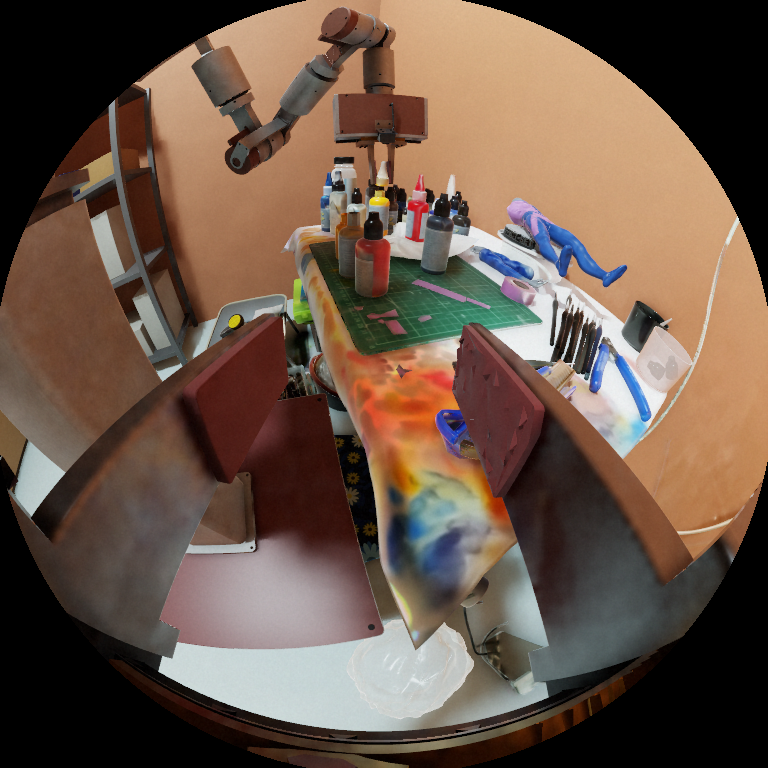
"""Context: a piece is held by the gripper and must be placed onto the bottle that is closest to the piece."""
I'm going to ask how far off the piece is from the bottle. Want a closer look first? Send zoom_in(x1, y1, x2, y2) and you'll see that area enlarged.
zoom_in(330, 130, 430, 230)
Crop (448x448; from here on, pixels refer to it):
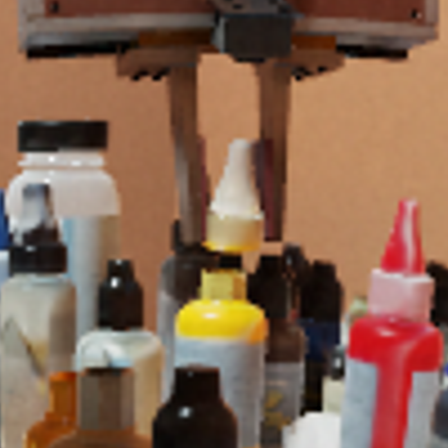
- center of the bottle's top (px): [224, 272]
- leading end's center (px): [232, 246]
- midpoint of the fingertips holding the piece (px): [232, 239]
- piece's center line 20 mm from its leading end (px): [236, 199]
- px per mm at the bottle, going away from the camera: 0.3
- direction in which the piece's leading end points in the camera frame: [-0.09, 0.55, 0.83]
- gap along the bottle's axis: 10.3 mm
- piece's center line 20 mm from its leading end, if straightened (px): [234, 198]
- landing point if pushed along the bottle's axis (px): [230, 270]

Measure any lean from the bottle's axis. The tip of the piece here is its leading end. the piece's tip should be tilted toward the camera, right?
yes

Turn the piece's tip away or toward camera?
toward

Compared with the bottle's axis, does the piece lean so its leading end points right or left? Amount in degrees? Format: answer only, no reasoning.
2° left
